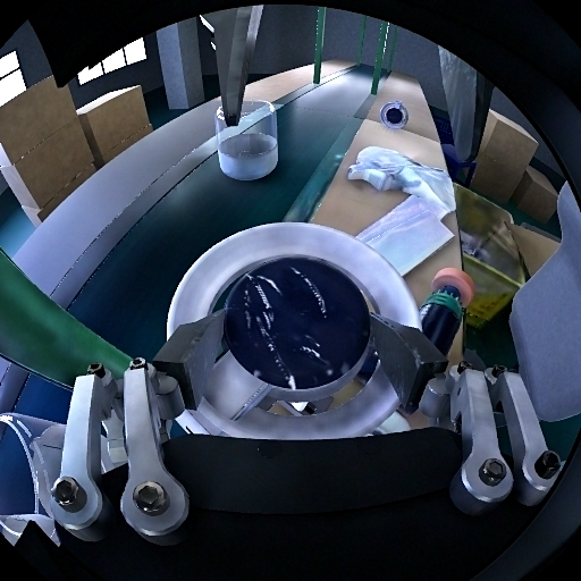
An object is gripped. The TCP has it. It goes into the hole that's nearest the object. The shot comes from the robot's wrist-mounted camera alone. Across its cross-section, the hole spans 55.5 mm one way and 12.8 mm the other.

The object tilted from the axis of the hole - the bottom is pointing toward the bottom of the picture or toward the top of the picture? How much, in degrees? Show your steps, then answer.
Bottom at [286, 395]
50 mm back along its center line: [287, 385]
If it were straight, that would be at [286, 386]
The difference has a component of 1.1 px toward the top of the picture
At about 0.95 px/mm, that's 1.1 / 0.95 = 1.2 mm
Its top leans asin(1.2 / 50) = 1° that way, so its bottom points toward the bottom of the picture
Answer: down, 1°
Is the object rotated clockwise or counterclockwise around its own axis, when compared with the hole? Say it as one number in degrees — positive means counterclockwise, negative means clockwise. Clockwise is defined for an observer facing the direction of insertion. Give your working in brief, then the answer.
Across its bottom, its midline runs from [269, 381] to [303, 409]
Matched to the hole, that would run from [268, 382] to [303, 409]
So it's rolled about 2° clockwise
Answer: -2
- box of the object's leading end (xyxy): [268, 380, 304, 411]
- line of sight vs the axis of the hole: 10°
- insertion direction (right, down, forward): [-0.03, 0.55, 0.83]
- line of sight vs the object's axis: 12°
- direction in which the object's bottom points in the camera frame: [-0.04, 0.57, 0.82]
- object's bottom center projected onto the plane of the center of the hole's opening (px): [285, 398]
